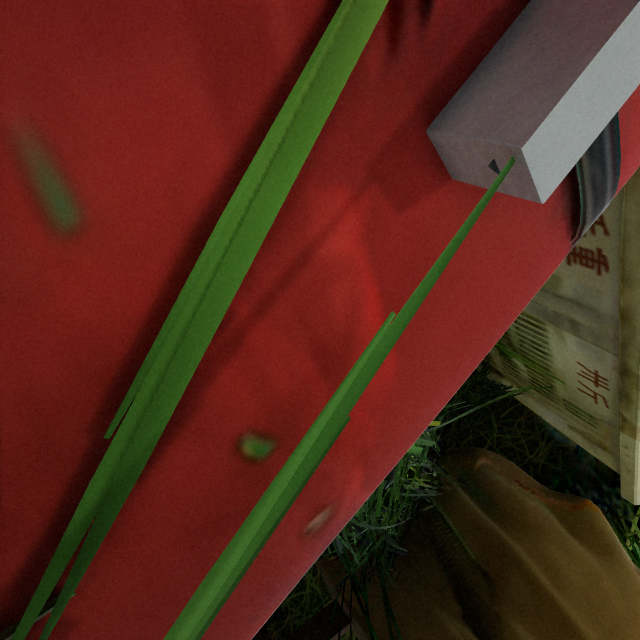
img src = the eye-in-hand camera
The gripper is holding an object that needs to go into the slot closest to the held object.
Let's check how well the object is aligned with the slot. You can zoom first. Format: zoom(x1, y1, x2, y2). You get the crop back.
zoom(410, 100, 610, 300)
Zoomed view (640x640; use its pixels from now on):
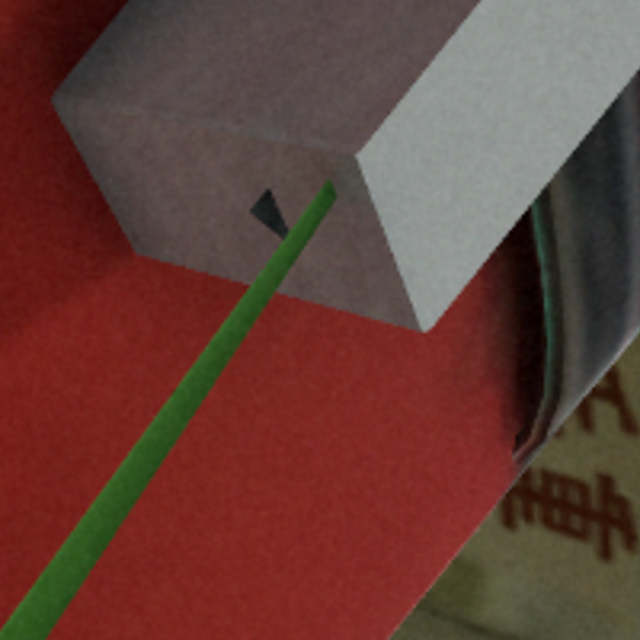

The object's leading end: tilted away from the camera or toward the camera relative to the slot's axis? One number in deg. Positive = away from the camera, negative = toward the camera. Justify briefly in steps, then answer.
Leading end at (330,186)
30 mm back along its center line: (72,556)
If it were straight, that would be at (44,544)
The difference has a component of 6.1 px toward the camera
At about 3.49 px/mm, that's 6.1 / 3.49 = 1.7 mm
Its back end leans asin(1.7 / 30) = 3° that way, so its leading end points away from the camera
So: 3

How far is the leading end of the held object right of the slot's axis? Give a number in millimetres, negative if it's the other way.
2.2

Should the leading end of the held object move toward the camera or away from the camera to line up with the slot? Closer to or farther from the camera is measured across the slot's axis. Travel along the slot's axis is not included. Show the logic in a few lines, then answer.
Leading end at (330,186), slot at (265,215)
Gap along the axis ≈ 0.5 mm
Pushed straight in, it lands at (335,181)
Its miss has a component of 68.1 px toward the camera
Scale that way ≈ 7.5 px/mm
Offset = 68.1 / 7.5 = 9.1 mm
So: Away

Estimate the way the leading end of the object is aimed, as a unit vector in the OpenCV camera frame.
[0.58, -0.81, 0.06]

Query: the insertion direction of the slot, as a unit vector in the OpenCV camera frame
[0.62, -0.78, 0.00]

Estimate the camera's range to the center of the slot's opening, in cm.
11.7 cm
